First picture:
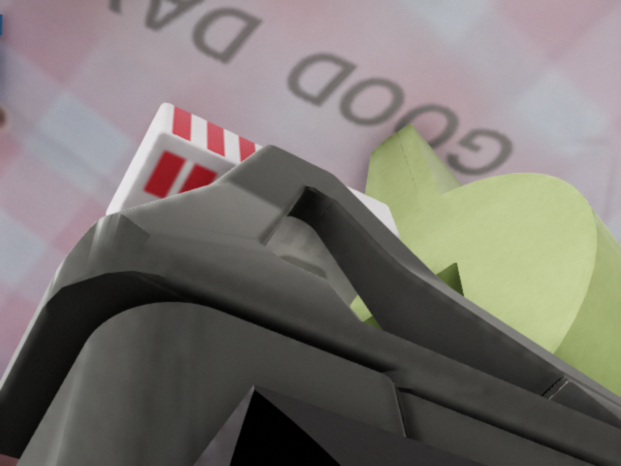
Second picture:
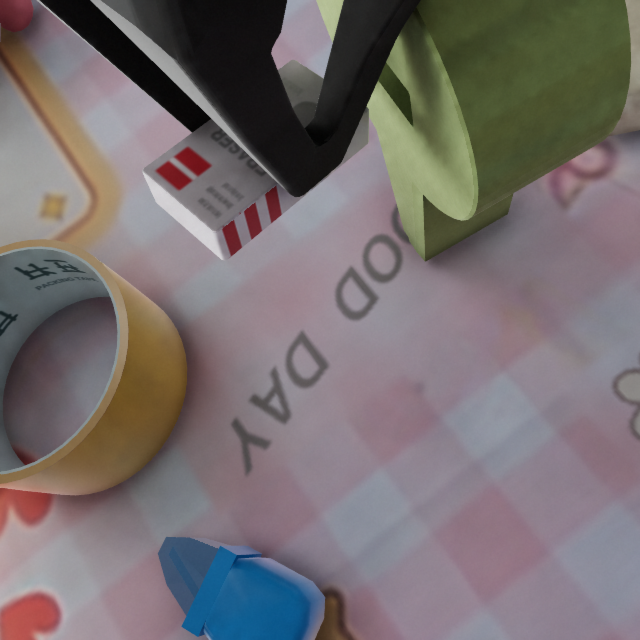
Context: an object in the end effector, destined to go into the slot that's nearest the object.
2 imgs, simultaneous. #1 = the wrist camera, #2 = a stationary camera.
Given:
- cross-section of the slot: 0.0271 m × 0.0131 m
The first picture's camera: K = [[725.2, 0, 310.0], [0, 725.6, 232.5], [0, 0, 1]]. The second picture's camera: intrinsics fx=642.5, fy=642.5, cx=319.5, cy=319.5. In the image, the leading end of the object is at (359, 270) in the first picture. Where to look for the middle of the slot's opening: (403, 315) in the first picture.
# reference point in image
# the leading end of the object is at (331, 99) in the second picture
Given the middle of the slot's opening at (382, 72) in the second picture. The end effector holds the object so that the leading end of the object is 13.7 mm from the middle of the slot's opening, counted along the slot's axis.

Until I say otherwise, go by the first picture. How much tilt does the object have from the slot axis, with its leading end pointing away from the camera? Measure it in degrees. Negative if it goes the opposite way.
5

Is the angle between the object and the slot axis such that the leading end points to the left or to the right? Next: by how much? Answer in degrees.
right, 21 deg

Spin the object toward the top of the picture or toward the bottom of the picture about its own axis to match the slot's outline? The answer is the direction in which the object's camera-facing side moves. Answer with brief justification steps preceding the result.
Across its leading end, its midline runs from (325, 316) to (396, 221)
Matched to the slot, that would run from (324, 314) to (397, 222)
So it's rolled about 2° toward the top of the picture
Answer: down

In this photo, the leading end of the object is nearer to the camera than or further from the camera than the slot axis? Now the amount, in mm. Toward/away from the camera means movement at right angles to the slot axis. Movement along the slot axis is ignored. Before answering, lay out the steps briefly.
The first picture: leading end at (359, 270), slot at (403, 315)
The second picture: leading end at (331, 99), slot at (382, 72)
Let g be the gap along the axis, d the offset away from the first picture's camera, and s the offset to the right in the first picture
s ≈ -0.3 mm
In the first picture it looks 11.7 mm out along the axis: 0.88 g + 0.48 d = 11.7
In the second picture it looks -0.5 mm across the axis (down is positive): 0.86 d - 0.5 s = -0.5
Solving: g = 13.7 mm, d = -0.8 mm
Answer: nearer, 0.8 mm

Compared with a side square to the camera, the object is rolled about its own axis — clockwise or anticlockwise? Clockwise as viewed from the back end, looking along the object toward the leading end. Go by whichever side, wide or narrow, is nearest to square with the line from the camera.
clockwise

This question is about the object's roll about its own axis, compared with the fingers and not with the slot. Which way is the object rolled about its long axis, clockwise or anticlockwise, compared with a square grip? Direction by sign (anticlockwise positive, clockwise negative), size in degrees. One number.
1
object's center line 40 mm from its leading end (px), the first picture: (163, 188)
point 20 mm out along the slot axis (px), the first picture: (338, 246)
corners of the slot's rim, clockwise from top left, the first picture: (350, 329), (456, 261), (464, 298), (349, 369)
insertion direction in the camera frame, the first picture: [0.65, 0.68, 0.33]
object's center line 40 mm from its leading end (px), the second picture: (203, 199)
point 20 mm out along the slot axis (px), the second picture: (309, 115)
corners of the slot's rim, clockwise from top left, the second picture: (350, 16), (409, 93), (413, 128), (359, 55)
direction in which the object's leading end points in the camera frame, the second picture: [0.71, -0.65, 0.29]
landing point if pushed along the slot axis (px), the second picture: (382, 70)
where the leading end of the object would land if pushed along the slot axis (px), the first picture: (403, 317)
